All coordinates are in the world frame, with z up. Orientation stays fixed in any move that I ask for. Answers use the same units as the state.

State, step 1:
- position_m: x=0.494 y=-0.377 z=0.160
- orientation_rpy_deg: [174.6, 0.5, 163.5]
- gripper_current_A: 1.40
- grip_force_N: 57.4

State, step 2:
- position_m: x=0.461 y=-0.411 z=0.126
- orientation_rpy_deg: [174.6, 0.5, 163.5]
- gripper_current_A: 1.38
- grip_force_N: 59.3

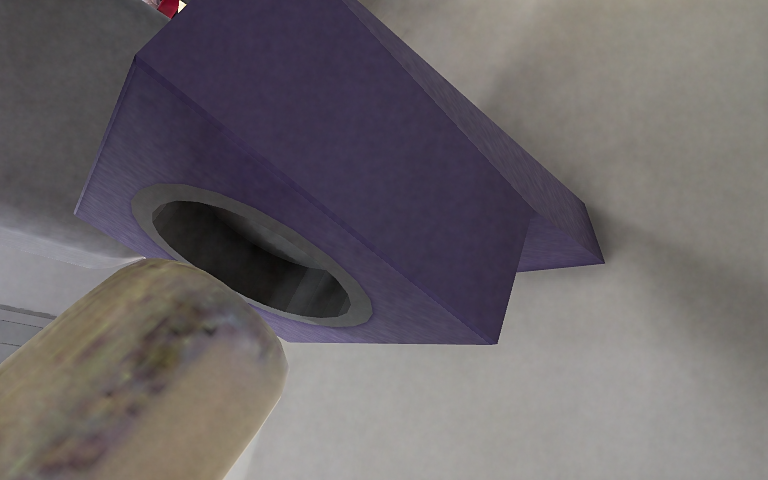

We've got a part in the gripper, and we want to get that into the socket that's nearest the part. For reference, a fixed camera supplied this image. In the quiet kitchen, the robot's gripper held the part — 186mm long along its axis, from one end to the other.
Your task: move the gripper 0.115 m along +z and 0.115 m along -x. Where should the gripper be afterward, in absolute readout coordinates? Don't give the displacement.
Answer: x=0.346 y=-0.411 z=0.241

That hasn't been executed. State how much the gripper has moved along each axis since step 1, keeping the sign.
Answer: x=-0.033 y=-0.034 z=-0.034

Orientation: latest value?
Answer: [174.6, 0.5, 163.5]
